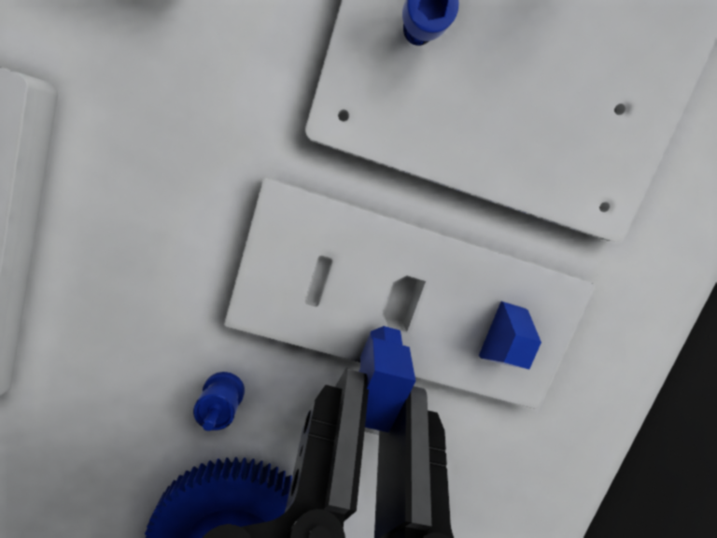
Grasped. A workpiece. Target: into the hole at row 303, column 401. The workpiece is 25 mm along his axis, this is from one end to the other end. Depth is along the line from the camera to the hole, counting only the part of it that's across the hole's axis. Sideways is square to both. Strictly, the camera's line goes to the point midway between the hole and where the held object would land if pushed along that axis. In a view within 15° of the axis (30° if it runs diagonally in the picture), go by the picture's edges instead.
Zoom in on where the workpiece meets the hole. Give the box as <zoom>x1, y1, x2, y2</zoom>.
<zoom>270, 220, 460, 410</zoom>
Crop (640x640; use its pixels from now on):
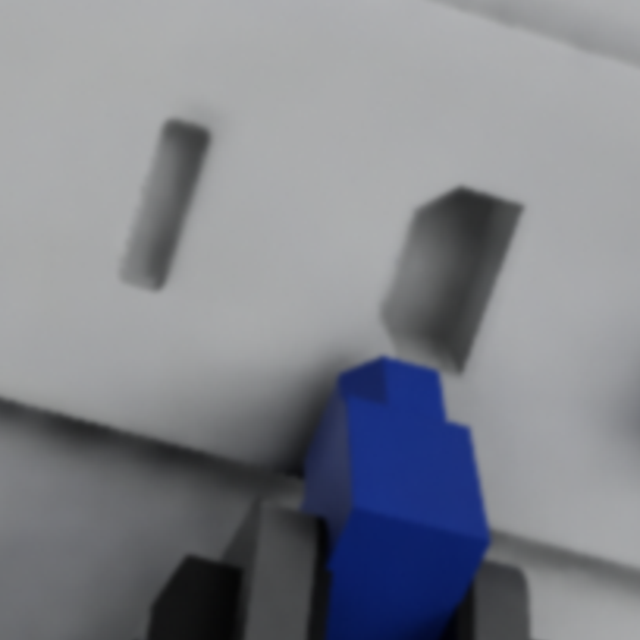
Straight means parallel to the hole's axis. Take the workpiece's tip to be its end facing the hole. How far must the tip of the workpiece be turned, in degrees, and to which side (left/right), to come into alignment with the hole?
8 degrees, left
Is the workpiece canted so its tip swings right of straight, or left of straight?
Right
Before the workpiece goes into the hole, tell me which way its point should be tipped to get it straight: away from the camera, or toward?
Away
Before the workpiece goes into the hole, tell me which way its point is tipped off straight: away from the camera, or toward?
Toward
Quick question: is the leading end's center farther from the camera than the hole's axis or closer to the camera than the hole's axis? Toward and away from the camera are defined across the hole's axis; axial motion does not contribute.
Farther
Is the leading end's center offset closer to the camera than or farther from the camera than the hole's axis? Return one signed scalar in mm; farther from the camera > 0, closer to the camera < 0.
10.8
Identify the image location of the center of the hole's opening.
(444, 278)
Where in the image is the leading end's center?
(365, 429)
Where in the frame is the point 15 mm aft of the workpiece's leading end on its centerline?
(373, 532)
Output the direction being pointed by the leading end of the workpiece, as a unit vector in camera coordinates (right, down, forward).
[-0.01, -0.45, 0.89]
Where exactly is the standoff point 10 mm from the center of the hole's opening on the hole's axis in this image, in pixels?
(462, 313)
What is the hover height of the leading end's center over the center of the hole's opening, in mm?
2.6
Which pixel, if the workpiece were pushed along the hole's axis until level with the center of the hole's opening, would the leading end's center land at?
(362, 418)
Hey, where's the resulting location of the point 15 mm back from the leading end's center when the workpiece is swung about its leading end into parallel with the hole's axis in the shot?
(384, 499)
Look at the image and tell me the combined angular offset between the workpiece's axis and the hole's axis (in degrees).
14
